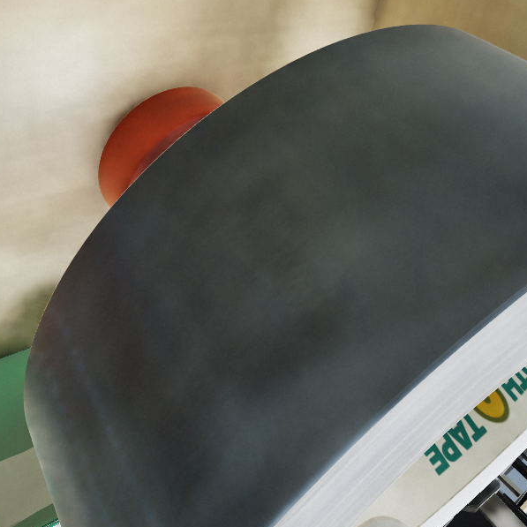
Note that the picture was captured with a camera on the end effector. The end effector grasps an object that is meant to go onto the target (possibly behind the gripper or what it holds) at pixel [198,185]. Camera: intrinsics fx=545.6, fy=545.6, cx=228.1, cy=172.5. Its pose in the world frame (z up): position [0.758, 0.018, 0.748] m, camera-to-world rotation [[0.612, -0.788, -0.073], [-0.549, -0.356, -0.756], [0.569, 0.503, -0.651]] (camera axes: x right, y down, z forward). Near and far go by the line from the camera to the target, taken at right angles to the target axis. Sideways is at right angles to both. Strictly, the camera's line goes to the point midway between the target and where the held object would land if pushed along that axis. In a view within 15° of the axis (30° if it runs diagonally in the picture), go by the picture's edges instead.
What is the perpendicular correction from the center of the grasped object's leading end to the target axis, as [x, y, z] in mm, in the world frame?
[-1.4, -5.0, 0.0]

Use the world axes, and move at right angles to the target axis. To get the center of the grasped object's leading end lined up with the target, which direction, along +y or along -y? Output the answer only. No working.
-y

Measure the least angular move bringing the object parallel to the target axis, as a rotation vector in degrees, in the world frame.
[0, 4, 0]

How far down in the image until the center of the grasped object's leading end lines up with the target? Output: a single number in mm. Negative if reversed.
0.5

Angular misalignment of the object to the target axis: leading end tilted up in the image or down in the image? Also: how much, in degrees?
Up, 4 degrees

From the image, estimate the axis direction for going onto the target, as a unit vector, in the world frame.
[0.00, 0.00, -1.00]

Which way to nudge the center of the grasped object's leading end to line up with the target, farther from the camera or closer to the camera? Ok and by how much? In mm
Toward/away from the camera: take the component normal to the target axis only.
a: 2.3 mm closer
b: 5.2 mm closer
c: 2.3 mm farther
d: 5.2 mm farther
d
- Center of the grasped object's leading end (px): [309, 290]
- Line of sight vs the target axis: 48 degrees
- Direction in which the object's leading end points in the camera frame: [-0.52, -0.56, 0.65]
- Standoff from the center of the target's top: 56.2 mm
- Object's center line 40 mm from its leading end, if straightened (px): [441, 417]
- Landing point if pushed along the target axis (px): [192, 177]
